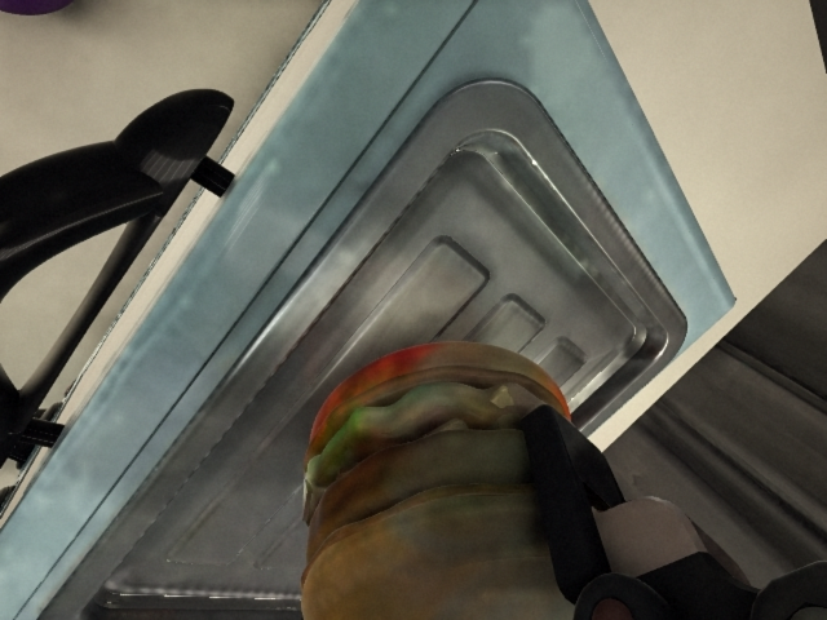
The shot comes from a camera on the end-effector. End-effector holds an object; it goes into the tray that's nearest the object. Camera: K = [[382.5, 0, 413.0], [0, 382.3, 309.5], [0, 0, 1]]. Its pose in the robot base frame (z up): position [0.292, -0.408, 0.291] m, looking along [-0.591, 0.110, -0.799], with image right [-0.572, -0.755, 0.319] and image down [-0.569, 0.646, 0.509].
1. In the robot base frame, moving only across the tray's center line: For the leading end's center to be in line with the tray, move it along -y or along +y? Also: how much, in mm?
+y, 28.2 mm

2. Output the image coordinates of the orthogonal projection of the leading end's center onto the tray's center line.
[406, 498]

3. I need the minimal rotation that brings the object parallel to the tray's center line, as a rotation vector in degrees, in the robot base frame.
[11, -5, 0]

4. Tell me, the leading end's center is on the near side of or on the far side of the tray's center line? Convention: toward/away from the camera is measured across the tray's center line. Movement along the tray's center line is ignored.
near side

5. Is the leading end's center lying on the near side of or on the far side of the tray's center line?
near side

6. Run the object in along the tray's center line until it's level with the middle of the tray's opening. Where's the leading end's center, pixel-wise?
[427, 407]

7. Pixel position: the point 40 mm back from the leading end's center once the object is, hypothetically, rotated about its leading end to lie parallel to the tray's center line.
[501, 559]

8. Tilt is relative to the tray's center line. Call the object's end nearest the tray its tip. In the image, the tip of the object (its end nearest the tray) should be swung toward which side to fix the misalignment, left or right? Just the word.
left

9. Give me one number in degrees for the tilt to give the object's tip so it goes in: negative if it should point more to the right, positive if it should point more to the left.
+13°

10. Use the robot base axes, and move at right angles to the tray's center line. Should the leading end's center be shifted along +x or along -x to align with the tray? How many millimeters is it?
-x, 19.0 mm

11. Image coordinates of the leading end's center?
[438, 429]

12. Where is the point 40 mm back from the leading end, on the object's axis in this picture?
[466, 572]

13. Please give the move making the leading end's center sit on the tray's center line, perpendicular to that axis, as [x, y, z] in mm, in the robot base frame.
[-19.0, 28.2, 0.0]

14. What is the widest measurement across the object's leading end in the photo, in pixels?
238 px

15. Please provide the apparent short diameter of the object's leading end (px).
152 px

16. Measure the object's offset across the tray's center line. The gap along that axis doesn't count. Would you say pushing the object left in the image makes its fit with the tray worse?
No

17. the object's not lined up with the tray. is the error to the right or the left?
to the right

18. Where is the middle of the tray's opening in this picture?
[398, 474]

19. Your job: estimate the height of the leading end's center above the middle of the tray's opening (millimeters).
9.9 mm

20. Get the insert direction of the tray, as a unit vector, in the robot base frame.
[0.00, 0.00, -1.00]

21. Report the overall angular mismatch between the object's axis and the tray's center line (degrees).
13°
